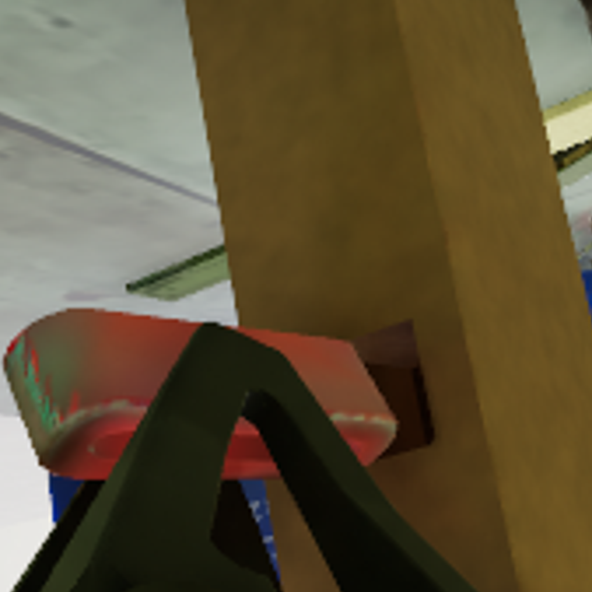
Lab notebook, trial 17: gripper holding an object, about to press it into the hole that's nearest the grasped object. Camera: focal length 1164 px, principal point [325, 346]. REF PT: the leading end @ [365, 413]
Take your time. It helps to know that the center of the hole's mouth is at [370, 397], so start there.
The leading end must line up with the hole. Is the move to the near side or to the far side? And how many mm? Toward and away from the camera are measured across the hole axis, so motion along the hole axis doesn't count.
0.2 mm to the far side

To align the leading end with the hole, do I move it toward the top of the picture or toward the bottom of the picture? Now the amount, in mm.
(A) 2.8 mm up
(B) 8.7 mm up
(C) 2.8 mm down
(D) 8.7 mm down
A

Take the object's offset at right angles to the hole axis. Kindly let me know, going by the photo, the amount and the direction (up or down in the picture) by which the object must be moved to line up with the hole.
Up, 2.8 mm

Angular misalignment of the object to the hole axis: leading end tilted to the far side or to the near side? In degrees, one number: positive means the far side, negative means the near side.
-8.7

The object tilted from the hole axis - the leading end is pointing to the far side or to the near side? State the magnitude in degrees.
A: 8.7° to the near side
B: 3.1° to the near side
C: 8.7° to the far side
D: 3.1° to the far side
A

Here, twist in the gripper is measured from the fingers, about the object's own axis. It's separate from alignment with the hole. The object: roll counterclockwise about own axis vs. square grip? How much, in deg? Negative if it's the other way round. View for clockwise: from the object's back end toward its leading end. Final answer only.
1.5

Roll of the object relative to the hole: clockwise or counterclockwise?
Counterclockwise

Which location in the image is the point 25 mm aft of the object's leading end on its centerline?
[257, 406]

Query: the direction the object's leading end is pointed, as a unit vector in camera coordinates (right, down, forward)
[0.70, 0.08, 0.71]

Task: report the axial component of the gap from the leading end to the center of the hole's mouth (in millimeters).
1.5

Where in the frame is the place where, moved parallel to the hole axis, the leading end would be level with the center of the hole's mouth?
[369, 413]

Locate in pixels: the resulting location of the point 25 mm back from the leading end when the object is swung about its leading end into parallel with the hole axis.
[275, 405]

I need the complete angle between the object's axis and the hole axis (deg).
8.8
